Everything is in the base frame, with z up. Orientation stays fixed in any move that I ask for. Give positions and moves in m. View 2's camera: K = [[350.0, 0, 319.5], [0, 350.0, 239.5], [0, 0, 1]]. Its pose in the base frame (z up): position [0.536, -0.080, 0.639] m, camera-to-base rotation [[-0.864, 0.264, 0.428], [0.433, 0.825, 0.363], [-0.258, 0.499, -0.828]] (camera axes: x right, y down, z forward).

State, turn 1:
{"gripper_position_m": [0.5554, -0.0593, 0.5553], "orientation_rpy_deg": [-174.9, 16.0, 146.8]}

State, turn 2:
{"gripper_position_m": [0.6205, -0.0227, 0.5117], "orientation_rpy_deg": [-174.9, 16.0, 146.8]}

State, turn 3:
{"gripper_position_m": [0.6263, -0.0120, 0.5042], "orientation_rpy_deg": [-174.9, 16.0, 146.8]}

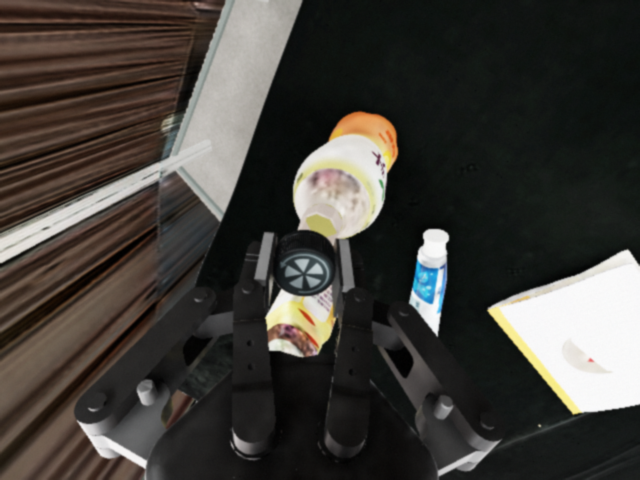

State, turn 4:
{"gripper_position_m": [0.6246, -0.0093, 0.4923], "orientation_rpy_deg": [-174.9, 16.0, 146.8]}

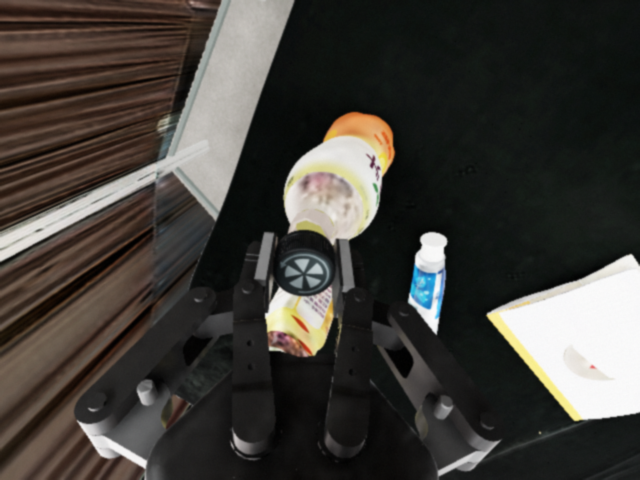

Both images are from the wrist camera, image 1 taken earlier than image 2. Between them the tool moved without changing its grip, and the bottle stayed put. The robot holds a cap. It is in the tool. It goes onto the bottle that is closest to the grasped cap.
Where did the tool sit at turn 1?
[0.5554, -0.0593, 0.5553]

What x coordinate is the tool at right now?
0.6246 m

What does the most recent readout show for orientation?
[-174.9, 16.0, 146.8]

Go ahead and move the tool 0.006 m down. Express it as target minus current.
[0.0000, 0.0000, -0.0060]
